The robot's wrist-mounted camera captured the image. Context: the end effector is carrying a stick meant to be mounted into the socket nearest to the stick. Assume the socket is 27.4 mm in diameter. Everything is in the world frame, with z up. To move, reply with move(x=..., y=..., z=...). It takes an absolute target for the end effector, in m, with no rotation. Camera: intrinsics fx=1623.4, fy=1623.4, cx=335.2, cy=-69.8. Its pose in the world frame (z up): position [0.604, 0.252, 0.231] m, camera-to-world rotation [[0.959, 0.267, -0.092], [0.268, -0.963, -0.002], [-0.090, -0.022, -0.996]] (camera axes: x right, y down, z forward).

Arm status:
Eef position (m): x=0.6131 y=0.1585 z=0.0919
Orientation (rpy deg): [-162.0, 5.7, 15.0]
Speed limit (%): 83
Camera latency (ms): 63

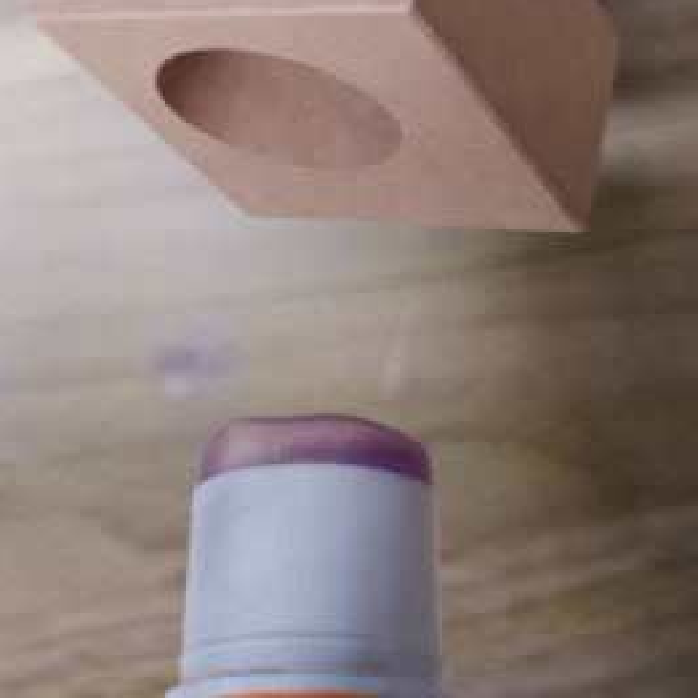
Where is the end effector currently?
x=0.6131 y=0.1585 z=0.0919

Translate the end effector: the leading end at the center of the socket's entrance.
move(x=0.5997, y=0.1882, z=0.0832)
